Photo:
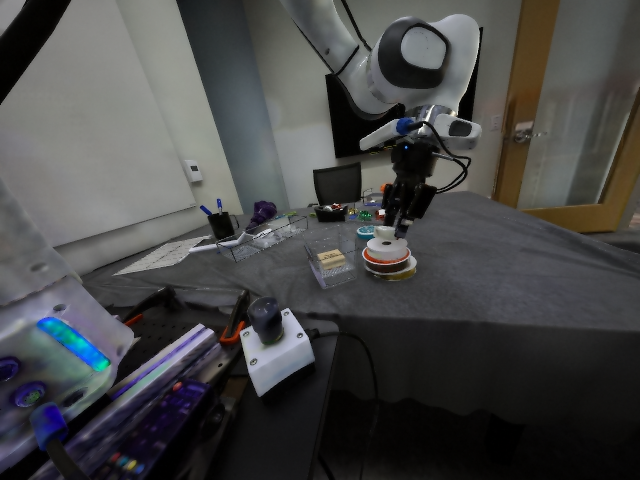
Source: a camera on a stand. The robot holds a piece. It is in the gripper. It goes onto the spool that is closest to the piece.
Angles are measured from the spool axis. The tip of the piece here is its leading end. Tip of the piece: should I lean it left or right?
Right.
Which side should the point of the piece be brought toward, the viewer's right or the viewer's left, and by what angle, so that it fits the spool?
The viewer's right, 9°
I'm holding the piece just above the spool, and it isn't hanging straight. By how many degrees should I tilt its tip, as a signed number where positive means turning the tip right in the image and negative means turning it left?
9°
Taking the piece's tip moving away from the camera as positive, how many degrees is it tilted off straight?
-9°
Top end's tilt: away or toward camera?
away
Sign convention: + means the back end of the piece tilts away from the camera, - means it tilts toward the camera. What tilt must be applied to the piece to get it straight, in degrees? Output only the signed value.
-9
